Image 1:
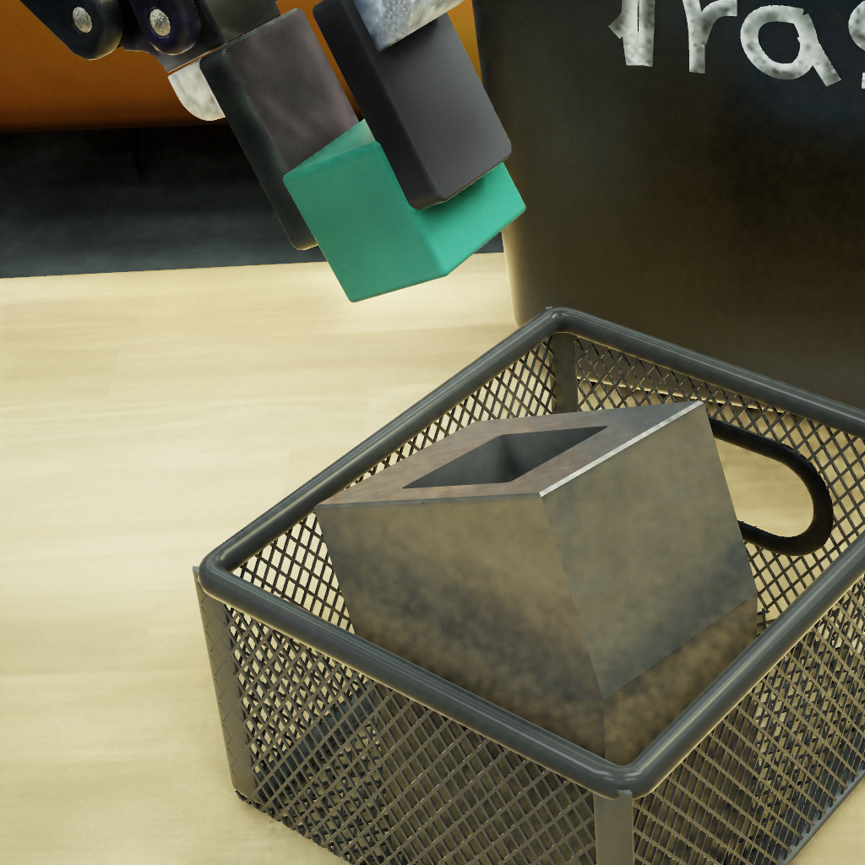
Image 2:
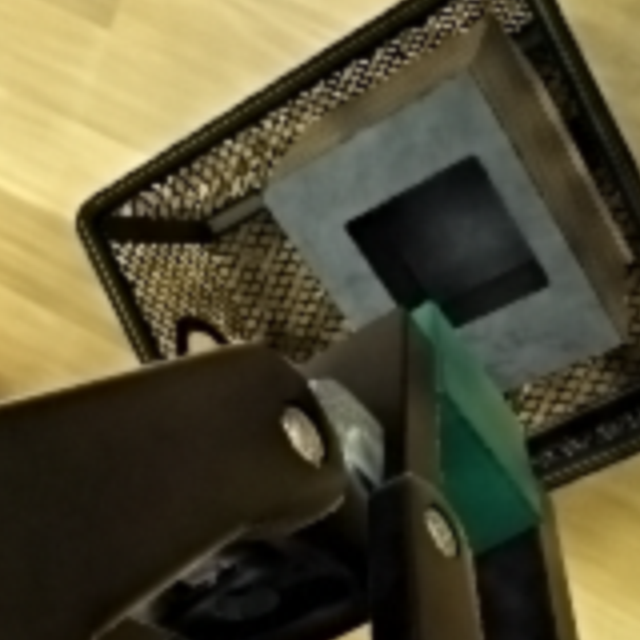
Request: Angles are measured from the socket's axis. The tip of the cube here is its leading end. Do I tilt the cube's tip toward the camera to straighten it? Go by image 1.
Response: Yes.

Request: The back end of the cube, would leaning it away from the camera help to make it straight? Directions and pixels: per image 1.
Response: Yes

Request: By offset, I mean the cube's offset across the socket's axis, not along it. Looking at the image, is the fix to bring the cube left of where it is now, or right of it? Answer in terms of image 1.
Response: The fix is to bring it right.

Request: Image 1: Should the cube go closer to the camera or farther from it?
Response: Closer

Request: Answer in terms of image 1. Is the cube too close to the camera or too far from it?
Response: Too far

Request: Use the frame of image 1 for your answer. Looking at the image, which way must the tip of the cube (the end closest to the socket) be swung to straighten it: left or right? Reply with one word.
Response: left
